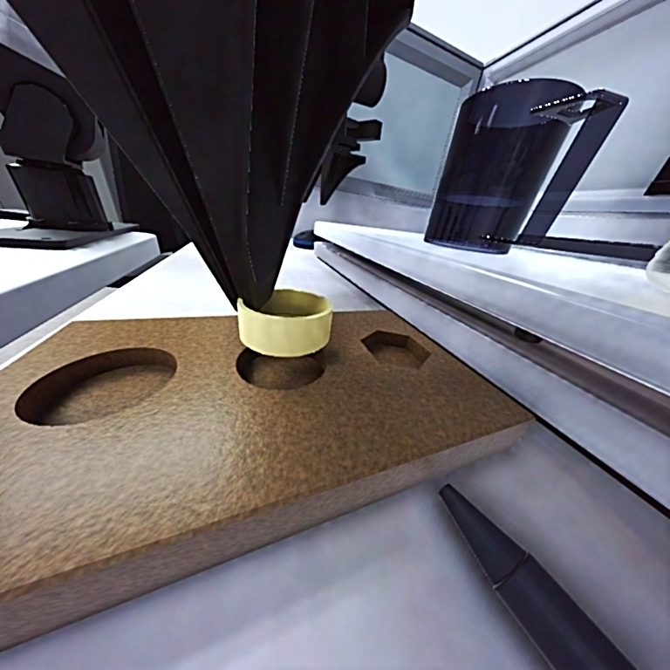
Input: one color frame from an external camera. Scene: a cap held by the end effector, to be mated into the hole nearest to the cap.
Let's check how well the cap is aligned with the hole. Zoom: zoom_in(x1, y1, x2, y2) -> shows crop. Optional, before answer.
zoom_in(170, 240, 360, 430)
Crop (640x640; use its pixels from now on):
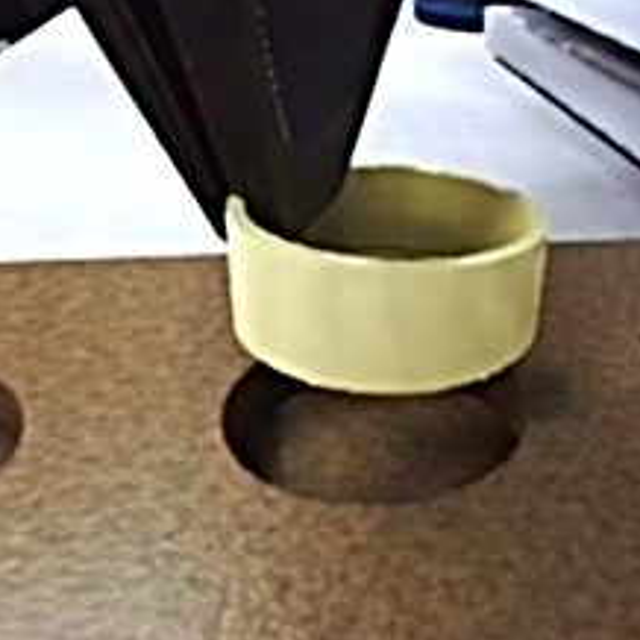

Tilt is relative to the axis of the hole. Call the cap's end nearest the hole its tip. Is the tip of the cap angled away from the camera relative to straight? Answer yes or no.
no

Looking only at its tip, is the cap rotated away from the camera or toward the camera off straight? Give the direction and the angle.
Toward the camera, 2°

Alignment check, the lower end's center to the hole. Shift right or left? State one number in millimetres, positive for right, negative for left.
-1.0

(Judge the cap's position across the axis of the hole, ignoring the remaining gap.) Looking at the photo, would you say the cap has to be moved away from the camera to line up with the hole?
No

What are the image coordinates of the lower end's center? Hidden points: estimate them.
(392, 321)

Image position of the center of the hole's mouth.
(382, 401)

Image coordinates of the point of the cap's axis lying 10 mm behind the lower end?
(394, 234)

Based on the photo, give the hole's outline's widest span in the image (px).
308 px

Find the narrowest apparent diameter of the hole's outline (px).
179 px

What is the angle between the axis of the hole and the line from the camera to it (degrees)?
54 deg

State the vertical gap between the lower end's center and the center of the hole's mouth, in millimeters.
9.2 mm

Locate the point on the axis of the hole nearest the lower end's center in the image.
(382, 330)

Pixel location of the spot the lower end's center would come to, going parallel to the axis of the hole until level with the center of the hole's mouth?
(391, 390)
